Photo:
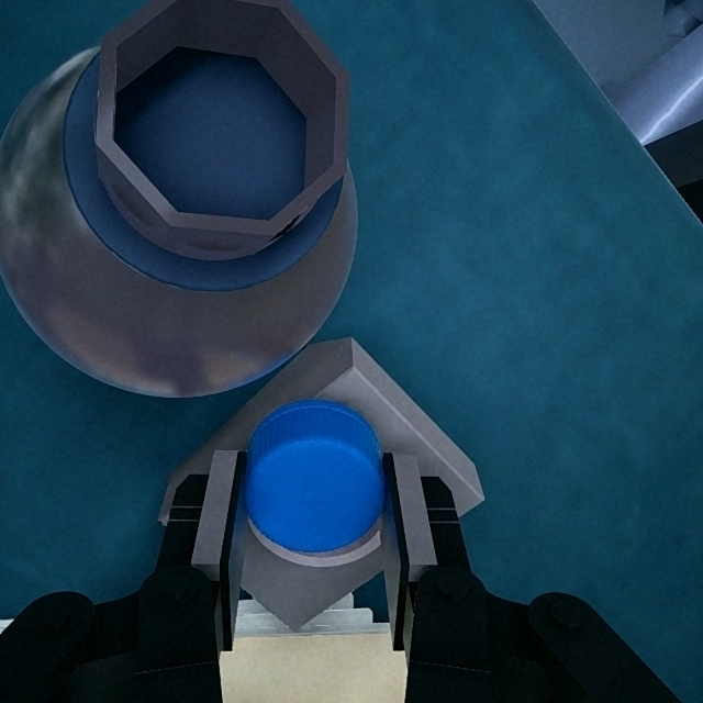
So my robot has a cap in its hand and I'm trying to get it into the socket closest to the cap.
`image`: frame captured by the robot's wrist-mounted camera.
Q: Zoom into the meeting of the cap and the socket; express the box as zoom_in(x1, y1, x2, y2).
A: zoom_in(150, 260, 500, 610)
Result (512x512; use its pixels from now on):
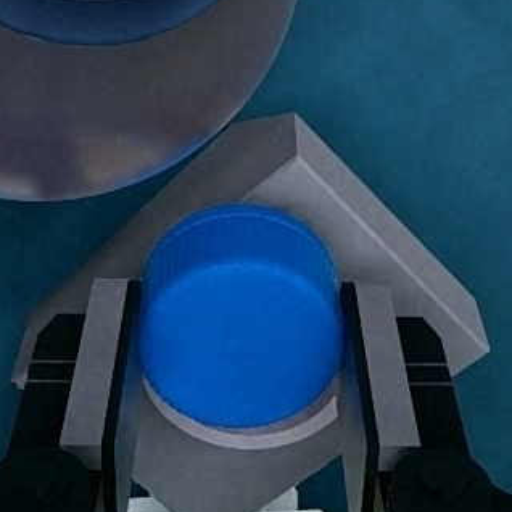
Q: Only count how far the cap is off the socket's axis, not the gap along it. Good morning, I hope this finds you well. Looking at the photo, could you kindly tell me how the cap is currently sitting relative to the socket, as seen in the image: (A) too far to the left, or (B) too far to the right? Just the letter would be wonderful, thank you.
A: A
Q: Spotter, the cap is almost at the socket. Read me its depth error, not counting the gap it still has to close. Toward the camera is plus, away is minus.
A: +17 mm
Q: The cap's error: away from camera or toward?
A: Toward the camera.
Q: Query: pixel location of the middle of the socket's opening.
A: (251, 360)
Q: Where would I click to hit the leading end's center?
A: (239, 288)
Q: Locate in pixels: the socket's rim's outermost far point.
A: (250, 435)
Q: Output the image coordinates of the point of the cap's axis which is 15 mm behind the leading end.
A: (240, 344)
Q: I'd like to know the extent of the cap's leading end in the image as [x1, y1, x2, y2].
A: [142, 202, 337, 367]
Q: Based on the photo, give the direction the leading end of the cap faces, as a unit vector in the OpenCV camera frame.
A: [-0.05, -0.43, 0.90]
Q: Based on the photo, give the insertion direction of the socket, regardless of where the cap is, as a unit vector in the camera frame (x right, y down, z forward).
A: [-0.03, -0.43, 0.90]
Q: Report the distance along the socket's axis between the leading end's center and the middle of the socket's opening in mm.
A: 4 mm
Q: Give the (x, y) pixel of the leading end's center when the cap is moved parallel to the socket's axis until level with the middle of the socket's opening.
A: (240, 274)
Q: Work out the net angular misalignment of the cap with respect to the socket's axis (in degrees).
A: 1 degree
